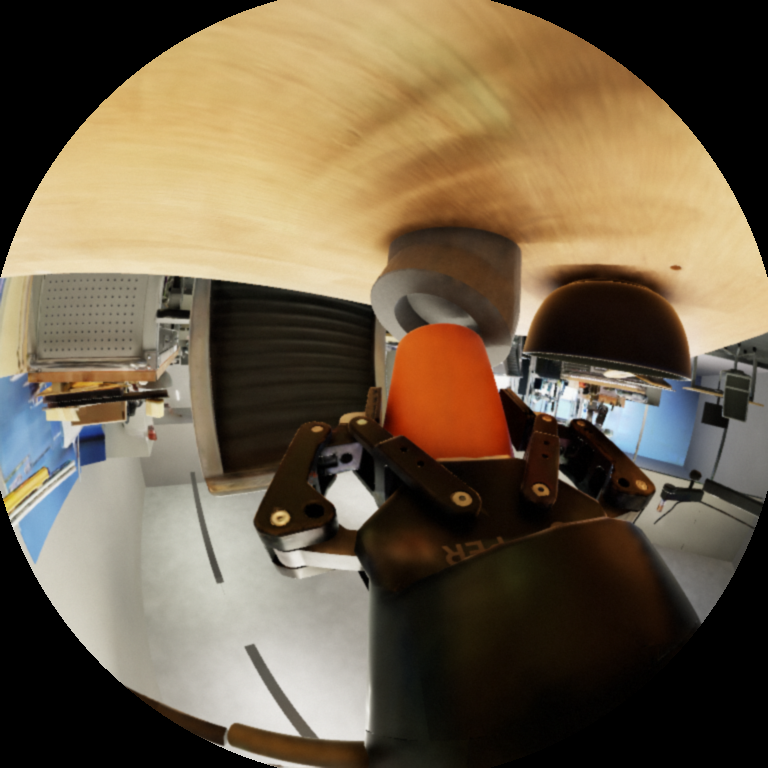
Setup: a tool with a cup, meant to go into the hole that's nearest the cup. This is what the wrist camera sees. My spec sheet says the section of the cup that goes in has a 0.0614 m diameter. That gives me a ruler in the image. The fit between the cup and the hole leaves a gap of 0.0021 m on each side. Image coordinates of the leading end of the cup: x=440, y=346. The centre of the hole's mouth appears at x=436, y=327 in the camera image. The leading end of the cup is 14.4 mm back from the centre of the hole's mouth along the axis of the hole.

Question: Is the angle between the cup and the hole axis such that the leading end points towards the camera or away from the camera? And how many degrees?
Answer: Away, 7 degrees

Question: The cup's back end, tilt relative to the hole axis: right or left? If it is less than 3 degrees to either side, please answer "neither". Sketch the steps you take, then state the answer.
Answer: Leading end at x=440, y=346
50 mm back along its center line: x=444, y=420
If it were straight, that would be at x=407, y=413
The difference has a component of 35.4 px right
At about 1.7 px/mm, that's 35.4 / 1.7 = 20.8 mm
Its back end leans asin(20.8 / 50) = 25° that way, so its leading end points left
Answer: Right

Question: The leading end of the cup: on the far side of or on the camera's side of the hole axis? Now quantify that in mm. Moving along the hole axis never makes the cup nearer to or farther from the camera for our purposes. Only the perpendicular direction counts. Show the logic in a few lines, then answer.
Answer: Leading end at x=440, y=346, hole at x=436, y=327
Gap along the axis ≈ 14.4 mm
Pushed straight in, it lands at x=448, y=329
Its miss has a component of 3.0 px towards the camera
Scale that way ≈ 0.78 px/mm
Offset = 3.0 / 0.78 = 3.8 mm
Answer: Camera's side, 3.8 mm

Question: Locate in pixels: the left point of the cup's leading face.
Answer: x=399, y=342

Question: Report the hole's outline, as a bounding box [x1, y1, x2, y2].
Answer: [394, 293, 482, 356]

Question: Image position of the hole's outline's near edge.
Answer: x=448, y=300

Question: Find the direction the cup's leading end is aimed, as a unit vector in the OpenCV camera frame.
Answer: [0.04, -0.91, 0.41]

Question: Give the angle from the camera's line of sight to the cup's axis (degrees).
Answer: 58 degrees
